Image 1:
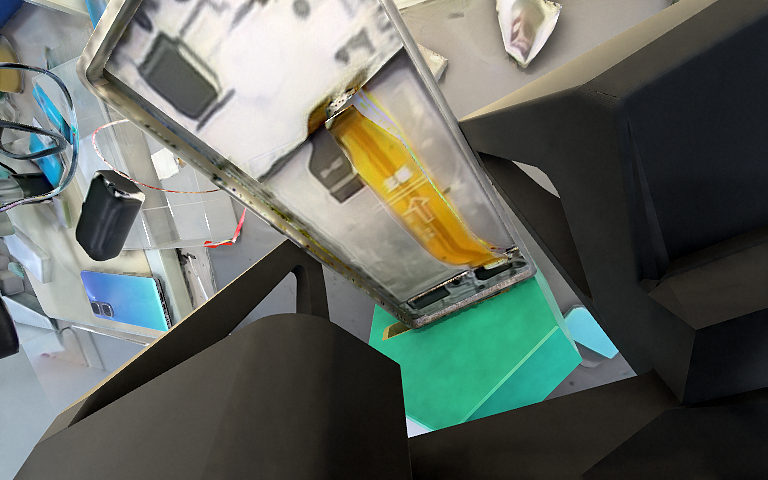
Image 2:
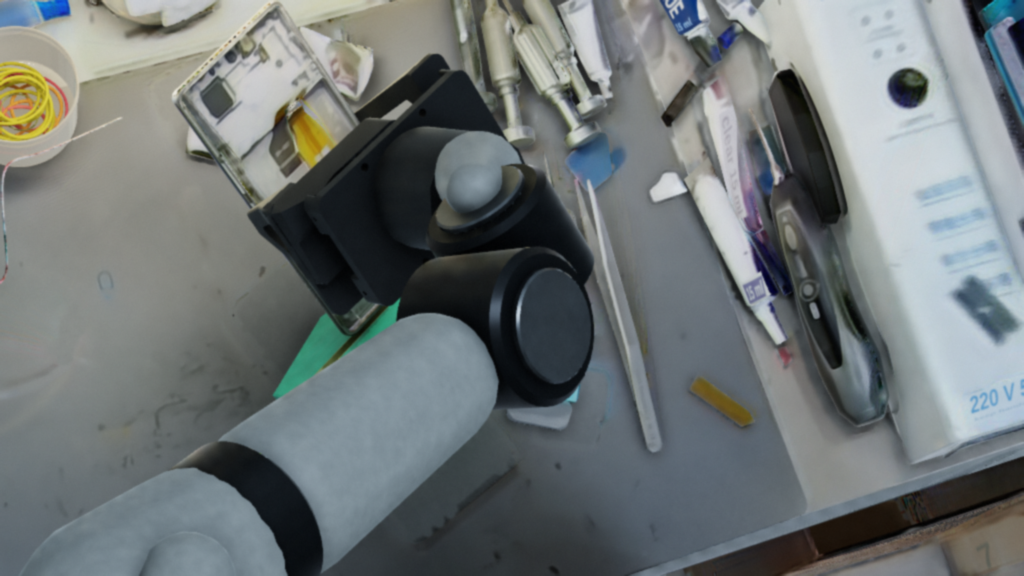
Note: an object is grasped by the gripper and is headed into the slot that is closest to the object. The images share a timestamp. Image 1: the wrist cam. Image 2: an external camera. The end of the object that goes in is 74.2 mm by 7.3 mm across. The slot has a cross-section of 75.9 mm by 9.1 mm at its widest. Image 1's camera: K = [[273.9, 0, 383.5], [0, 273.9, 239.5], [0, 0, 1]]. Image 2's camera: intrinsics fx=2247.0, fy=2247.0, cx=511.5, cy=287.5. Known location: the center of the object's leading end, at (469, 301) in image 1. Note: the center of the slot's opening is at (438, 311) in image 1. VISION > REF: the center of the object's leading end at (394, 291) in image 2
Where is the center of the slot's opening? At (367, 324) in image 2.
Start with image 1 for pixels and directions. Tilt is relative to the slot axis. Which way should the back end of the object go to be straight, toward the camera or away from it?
Away from the camera, by 9°.

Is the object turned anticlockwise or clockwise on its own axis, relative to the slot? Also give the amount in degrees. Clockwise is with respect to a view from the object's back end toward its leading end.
5° anticlockwise

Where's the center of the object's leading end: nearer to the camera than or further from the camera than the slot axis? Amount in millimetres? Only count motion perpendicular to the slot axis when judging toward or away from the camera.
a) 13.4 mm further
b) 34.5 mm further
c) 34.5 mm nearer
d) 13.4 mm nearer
d

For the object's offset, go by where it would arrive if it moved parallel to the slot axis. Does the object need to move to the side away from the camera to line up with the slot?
Yes
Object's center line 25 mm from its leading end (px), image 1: (447, 277)
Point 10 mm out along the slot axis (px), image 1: (428, 301)
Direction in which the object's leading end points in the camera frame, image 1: [0.60, 0.59, 0.54]
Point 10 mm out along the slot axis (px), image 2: (355, 310)
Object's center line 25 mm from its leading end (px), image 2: (369, 256)
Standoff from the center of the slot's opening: 2.8 mm
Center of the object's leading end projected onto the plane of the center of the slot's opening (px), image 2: (397, 295)
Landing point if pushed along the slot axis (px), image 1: (472, 304)

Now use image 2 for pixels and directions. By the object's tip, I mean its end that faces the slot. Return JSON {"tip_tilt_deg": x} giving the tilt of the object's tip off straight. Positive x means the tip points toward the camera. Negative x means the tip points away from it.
{"tip_tilt_deg": -8}

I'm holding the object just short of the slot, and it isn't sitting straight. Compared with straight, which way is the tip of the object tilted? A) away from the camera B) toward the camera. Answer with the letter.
A
